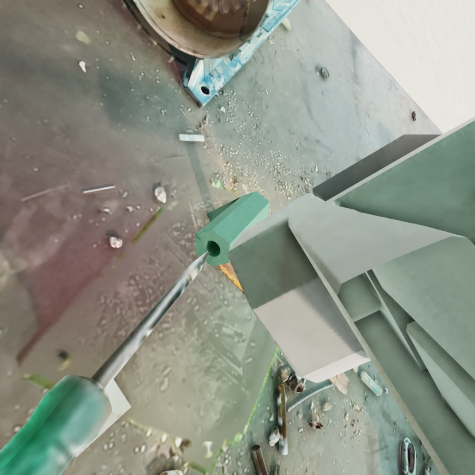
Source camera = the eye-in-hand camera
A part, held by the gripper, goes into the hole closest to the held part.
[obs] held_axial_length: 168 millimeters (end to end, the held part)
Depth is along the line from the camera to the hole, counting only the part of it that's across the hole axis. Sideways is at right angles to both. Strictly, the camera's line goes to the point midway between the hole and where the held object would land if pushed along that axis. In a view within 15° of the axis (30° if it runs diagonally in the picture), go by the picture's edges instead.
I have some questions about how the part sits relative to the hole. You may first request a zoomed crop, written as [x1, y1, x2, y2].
[160, 210, 260, 310]
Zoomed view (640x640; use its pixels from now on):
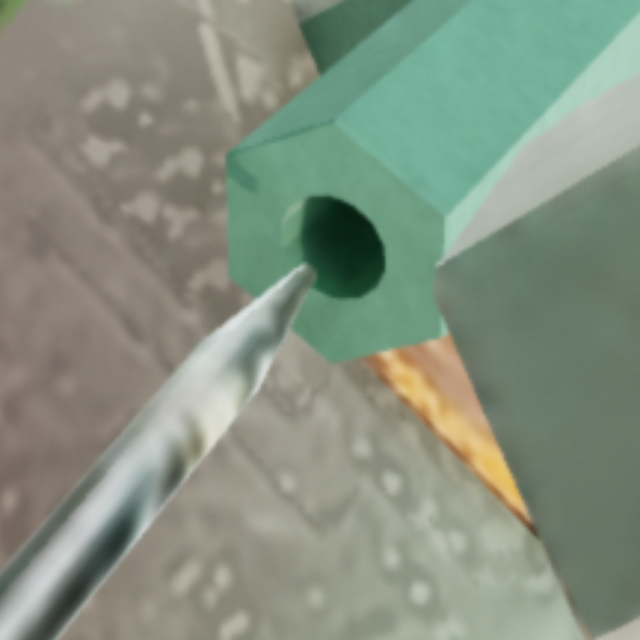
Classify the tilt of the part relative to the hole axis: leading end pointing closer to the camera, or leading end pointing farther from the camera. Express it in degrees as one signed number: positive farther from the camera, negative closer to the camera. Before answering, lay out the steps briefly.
If it were straight, the part would be seen about 42° from end-on
It's seen about 39° from end-on
Its rear end leans 42 - 39 = 3° closer to the camera, so its leading end points farther from the camera
Final answer: 3
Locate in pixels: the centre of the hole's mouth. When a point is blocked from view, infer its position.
(332, 247)
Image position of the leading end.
(307, 272)
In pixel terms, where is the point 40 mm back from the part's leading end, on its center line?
(44, 587)
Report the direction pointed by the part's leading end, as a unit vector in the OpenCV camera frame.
[0.33, -0.45, 0.83]
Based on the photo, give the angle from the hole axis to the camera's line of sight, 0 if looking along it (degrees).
41 deg
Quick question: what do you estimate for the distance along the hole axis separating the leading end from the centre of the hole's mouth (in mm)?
4.0 mm
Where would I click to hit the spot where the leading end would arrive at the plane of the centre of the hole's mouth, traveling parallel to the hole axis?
(331, 249)
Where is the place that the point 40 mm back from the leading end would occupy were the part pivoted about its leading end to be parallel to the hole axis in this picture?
(1, 573)
